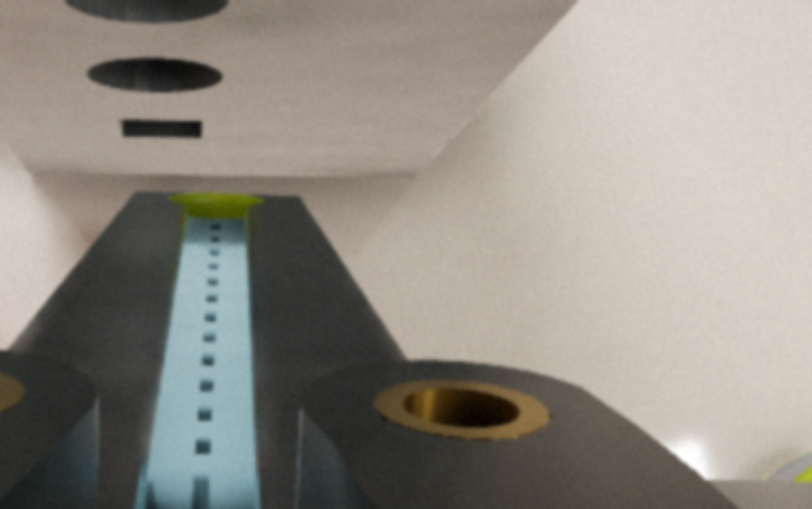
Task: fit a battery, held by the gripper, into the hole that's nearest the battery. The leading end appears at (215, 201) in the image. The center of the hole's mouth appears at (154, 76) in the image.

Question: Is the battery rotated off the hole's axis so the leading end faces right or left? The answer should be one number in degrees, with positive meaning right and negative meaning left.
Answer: 0
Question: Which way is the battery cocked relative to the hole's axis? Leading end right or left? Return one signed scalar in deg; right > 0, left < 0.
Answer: 0
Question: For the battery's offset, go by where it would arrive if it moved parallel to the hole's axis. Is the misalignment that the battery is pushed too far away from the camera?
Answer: No
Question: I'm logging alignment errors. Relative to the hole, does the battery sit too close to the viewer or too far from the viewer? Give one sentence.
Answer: It sits too close to the viewer.
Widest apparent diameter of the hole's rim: 137 px
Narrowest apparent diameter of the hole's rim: 35 px
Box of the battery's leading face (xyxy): [153, 190, 276, 212]
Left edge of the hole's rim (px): (86, 74)
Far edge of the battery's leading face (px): (213, 211)
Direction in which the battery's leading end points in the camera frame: [0.01, -1.00, 0.00]
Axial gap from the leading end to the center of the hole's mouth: 11.4 mm
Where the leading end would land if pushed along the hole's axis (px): (216, 65)
